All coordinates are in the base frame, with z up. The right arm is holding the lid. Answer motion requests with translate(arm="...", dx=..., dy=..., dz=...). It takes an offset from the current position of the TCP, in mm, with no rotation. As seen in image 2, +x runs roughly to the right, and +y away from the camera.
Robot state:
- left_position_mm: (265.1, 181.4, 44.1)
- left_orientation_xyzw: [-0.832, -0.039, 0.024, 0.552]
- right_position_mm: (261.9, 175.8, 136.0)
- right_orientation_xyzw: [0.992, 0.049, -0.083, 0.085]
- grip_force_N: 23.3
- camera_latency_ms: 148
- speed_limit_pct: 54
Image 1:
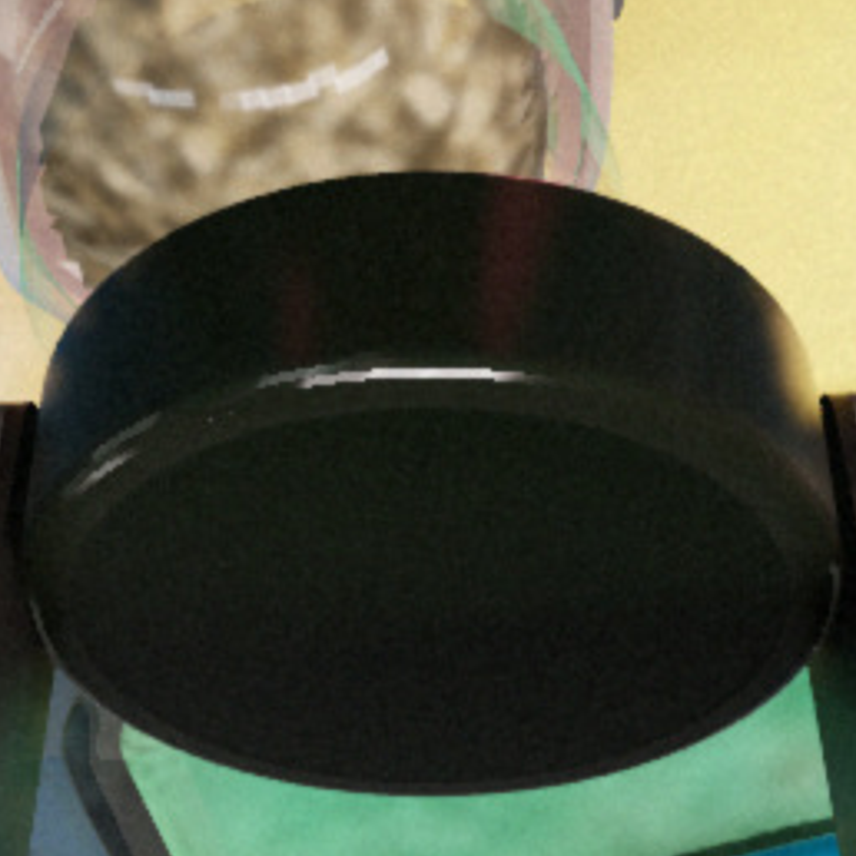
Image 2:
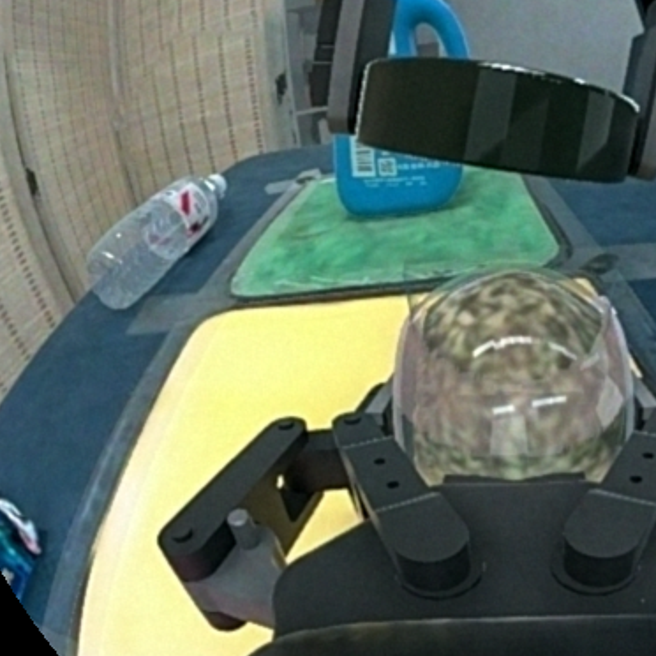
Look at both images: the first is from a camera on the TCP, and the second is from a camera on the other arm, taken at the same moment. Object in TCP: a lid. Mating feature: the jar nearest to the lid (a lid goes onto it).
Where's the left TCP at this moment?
(265.1, 181.4, 44.1)

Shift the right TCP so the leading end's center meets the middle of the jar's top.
translate(arm="right", dx=4.1, dy=2.8, dz=-40.6)

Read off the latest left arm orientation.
[-0.832, -0.039, 0.024, 0.552]
